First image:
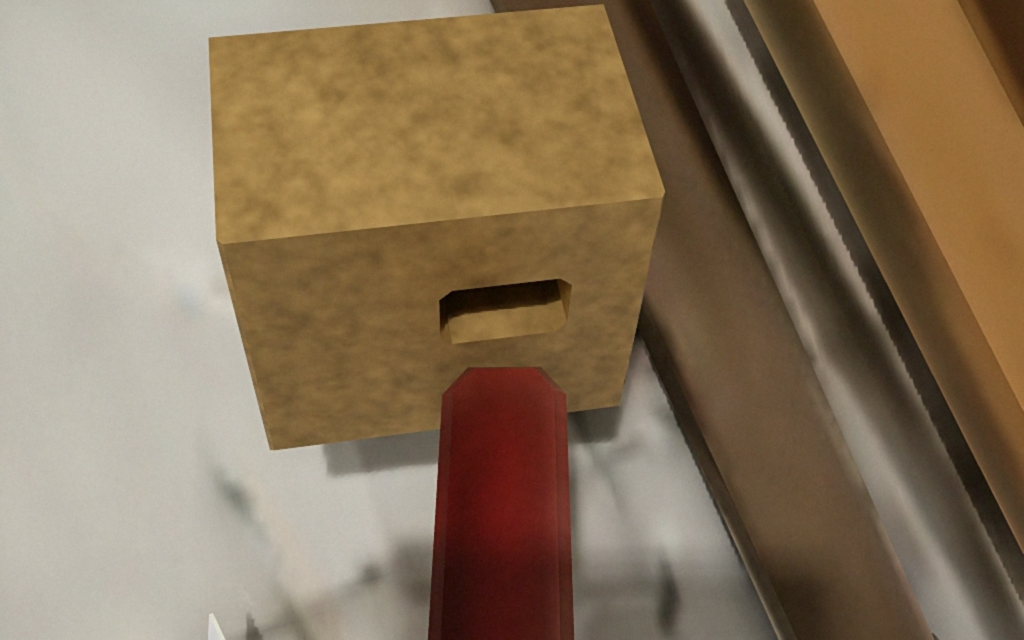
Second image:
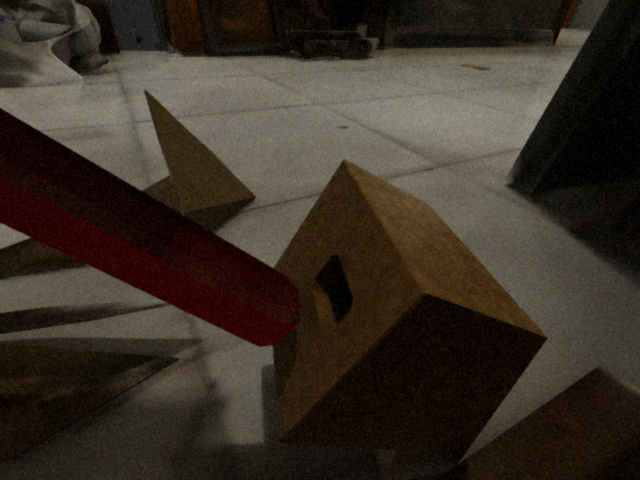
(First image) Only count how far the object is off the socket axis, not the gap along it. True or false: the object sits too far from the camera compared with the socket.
True
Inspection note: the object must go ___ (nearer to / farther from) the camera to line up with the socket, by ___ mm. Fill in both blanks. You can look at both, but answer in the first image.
Nearer to, 14 mm
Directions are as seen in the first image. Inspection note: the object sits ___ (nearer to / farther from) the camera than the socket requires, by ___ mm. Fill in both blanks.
Farther from, 14 mm
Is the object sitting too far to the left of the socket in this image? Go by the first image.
Yes
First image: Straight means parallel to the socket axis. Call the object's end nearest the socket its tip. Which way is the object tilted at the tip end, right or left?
Right
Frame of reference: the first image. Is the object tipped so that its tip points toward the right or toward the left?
Its tip points toward the right.
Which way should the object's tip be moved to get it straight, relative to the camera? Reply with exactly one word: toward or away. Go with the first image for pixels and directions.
toward
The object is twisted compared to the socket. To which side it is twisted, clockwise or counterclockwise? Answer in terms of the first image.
Counterclockwise
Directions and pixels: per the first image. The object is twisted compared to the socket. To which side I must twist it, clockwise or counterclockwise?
Clockwise
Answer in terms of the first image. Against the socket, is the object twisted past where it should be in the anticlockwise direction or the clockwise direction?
anticlockwise
